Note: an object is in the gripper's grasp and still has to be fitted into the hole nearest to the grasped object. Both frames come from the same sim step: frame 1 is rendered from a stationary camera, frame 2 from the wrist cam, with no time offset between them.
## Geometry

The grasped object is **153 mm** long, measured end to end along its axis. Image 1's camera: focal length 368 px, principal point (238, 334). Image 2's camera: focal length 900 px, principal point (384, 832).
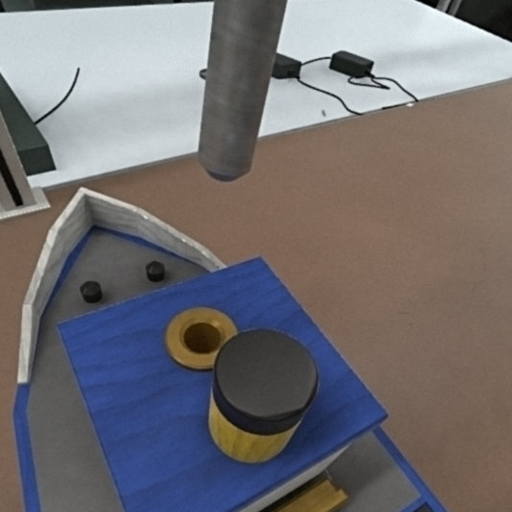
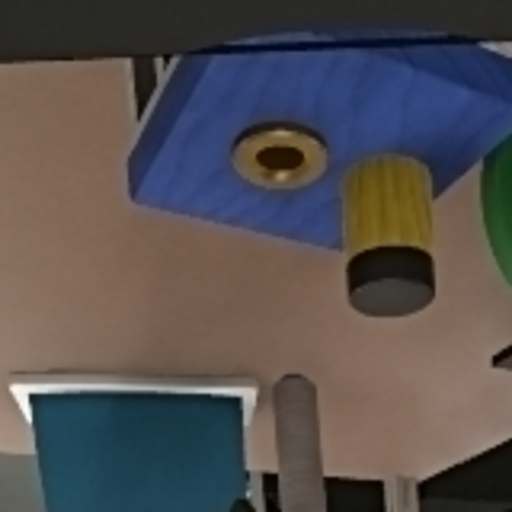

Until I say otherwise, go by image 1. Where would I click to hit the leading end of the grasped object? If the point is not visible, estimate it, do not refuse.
(222, 174)
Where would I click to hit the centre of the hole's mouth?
(202, 335)
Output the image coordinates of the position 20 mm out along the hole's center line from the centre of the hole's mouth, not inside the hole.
(204, 272)
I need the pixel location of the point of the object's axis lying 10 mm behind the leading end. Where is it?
(234, 100)
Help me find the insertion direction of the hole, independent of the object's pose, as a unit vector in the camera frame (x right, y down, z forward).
[-0.10, 0.57, 0.81]
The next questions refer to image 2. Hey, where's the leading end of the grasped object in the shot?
(293, 379)
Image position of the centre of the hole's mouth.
(280, 163)
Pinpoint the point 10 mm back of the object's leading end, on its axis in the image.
(297, 435)
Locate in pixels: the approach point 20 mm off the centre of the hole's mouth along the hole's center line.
(288, 285)
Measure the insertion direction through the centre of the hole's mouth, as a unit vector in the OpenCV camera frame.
[-0.05, -0.99, -0.15]
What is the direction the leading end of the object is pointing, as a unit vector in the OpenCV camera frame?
[-0.08, -1.00, 0.00]
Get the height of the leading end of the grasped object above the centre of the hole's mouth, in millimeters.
37.4
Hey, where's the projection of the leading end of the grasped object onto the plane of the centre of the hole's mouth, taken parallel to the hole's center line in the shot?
(278, 149)
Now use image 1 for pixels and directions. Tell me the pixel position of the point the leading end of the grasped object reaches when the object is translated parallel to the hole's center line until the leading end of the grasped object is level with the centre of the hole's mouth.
(211, 322)
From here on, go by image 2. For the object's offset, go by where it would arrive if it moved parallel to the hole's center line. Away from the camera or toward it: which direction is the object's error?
Toward the camera.
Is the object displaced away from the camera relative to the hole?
No
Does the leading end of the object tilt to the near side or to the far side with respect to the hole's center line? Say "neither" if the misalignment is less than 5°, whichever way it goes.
far side
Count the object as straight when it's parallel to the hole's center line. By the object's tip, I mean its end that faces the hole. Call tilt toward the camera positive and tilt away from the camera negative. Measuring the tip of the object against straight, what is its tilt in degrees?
-8.4°
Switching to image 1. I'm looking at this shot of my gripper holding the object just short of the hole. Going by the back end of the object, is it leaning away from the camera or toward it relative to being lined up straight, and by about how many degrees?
Away from the camera, 6.6°
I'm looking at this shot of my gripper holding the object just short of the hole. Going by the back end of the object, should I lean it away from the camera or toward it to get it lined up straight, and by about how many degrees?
Toward the camera, 6.6°
